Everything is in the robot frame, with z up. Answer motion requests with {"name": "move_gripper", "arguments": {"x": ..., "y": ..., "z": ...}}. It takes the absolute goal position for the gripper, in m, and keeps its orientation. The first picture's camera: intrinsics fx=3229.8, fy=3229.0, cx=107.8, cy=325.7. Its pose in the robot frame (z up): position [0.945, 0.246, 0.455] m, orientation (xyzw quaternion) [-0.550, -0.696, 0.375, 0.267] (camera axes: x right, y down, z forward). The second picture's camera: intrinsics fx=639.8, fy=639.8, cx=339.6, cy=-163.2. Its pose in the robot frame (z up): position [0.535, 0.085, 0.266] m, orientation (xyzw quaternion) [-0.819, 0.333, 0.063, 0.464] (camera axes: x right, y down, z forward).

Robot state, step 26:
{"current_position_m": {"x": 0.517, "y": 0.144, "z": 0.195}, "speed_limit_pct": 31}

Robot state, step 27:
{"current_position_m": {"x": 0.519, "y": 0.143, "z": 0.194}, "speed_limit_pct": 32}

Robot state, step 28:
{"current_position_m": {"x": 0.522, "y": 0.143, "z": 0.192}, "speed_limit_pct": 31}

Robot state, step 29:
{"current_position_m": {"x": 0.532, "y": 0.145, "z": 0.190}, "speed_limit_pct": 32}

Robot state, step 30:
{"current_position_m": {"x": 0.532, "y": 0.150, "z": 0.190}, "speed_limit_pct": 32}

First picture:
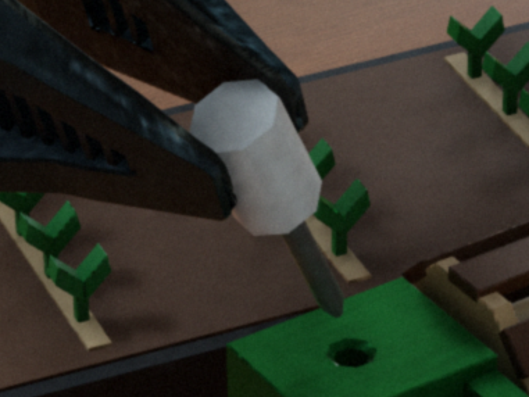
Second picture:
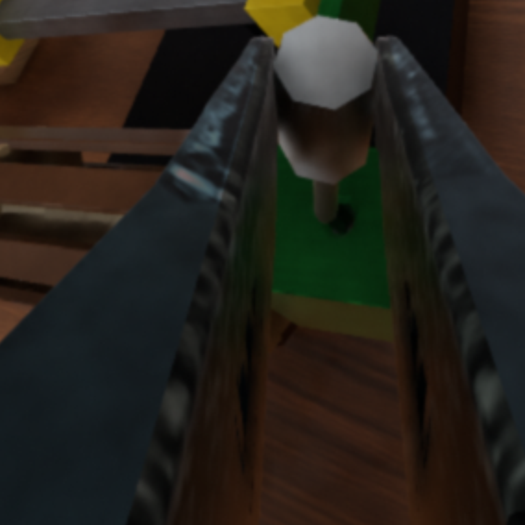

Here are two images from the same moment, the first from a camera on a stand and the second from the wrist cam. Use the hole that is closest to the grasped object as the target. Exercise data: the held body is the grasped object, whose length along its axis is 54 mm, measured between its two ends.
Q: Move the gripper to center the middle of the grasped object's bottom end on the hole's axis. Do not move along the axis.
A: {"name": "move_gripper", "arguments": {"x": 0.533, "y": 0.152, "z": 0.190}}

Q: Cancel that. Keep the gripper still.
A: {"name": "move_gripper", "arguments": {"x": 0.532, "y": 0.150, "z": 0.190}}

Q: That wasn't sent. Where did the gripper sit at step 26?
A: {"x": 0.517, "y": 0.144, "z": 0.195}
